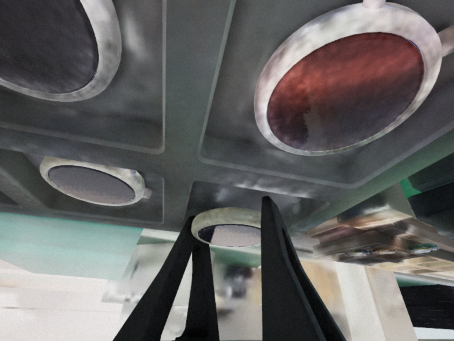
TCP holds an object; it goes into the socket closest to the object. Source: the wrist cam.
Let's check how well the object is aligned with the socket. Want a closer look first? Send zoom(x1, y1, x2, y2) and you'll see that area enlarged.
zoom(120, 50, 390, 320)
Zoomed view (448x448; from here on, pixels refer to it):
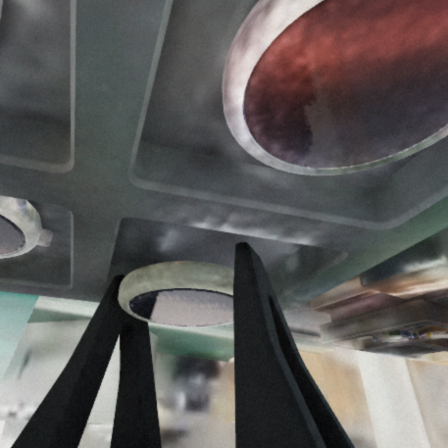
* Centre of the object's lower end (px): (187, 285)
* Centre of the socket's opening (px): (207, 276)
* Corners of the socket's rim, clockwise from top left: (119, 215), (353, 253), (257, 312), (101, 293)
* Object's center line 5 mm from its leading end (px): (187, 300)
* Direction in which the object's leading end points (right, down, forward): [0.03, -0.82, 0.57]
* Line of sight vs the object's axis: 69°
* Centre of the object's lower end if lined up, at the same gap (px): (207, 282)
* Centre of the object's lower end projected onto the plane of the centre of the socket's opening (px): (188, 279)
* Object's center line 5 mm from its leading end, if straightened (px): (187, 300)
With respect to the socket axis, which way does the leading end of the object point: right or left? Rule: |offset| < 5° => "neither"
neither
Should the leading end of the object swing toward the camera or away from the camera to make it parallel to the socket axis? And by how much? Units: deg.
Toward, 1°
